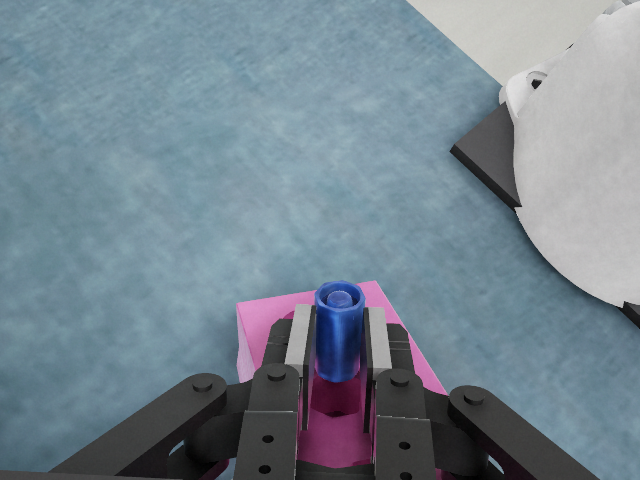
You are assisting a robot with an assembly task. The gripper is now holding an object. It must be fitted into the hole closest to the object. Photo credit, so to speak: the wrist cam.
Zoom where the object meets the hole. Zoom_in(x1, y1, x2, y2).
zoom_in(220, 250, 410, 440)
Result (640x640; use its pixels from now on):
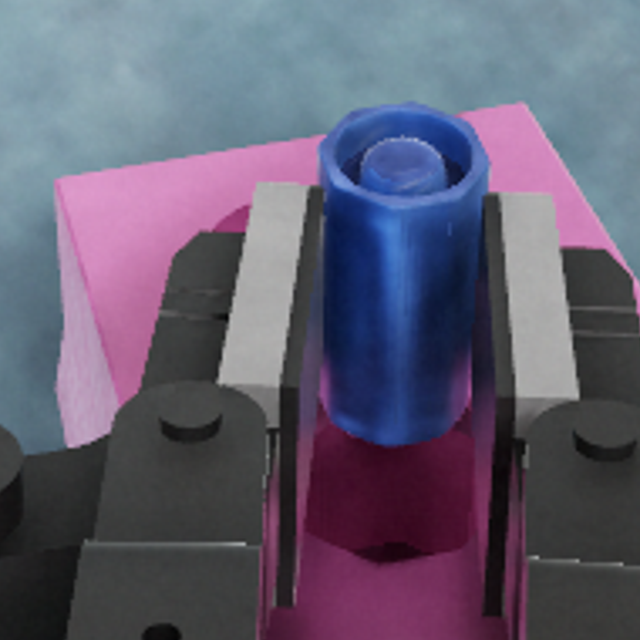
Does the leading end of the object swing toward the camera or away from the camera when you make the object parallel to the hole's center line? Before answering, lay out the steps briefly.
If it were straight, the object would be seen about 47° from end-on
It's seen about 46° from end-on
Its back end leans 47 - 46 = 1° toward the camera, so its leading end points away from the camera
Final answer: Toward
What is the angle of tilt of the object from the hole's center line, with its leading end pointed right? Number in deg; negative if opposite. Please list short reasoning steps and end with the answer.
Leading end at [393, 392]
30 mm back along its center line: [403, 161]
If it were straight, that would be at [400, 155]
The difference has a component of 3.5 px right
At about 10.57 px/mm, that's 3.5 / 10.57 = 0.3 mm
Its back end leans asin(0.3 / 30) = 1° that way, so its leading end points left
Final answer: -1
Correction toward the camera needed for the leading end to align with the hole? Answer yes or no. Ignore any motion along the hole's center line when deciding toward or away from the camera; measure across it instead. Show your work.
Leading end at [393, 392], hole at [392, 484]
Gap along the axis ≈ 1.4 mm
Pushed straight in, it lands at [393, 403]
Its miss has a component of 81.1 px away from the camera
Scale that way ≈ 7.07 px/mm
Offset = 81.1 / 7.07 = 11.5 mm
Final answer: Yes
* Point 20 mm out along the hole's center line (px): [397, 327]
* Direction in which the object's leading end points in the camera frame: [-0.02, 0.84, 0.54]
